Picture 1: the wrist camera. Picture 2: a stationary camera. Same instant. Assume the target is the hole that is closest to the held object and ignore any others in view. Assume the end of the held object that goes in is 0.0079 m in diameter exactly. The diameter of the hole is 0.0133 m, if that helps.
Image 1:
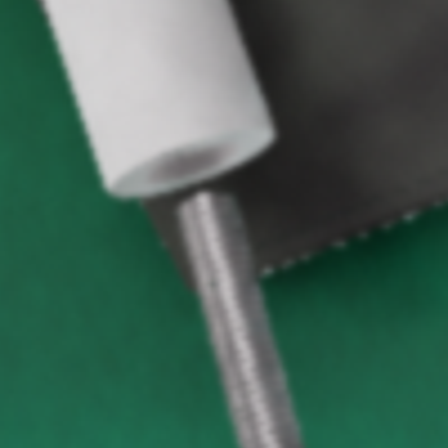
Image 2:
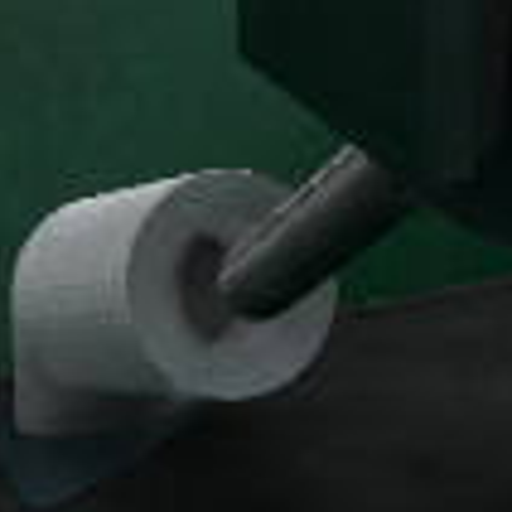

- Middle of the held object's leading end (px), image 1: (207, 206)
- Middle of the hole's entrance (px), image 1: (192, 163)
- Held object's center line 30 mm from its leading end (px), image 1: (263, 417)
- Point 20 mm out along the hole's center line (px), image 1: (242, 304)
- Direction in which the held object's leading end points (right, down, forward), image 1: [-0.30, -0.87, 0.39]
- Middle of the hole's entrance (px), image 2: (232, 285)
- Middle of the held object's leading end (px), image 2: (256, 282)
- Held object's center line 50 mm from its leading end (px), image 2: (485, 92)
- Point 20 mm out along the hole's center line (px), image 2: (318, 276)
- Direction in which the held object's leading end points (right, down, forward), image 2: [-0.18, 0.21, 0.96]
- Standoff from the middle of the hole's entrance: 6 mm
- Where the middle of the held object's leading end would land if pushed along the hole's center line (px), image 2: (232, 285)
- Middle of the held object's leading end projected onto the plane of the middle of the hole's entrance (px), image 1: (191, 164)

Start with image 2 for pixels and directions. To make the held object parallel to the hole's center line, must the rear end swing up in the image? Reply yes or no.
No

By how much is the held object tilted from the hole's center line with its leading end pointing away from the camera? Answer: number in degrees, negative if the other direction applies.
+2

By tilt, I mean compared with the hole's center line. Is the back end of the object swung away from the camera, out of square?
No

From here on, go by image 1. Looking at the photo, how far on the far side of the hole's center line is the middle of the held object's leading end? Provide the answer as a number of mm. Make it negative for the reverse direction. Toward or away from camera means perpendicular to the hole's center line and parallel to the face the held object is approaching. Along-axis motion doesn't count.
0

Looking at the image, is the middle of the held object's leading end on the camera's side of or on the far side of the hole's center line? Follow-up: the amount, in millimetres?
0 mm
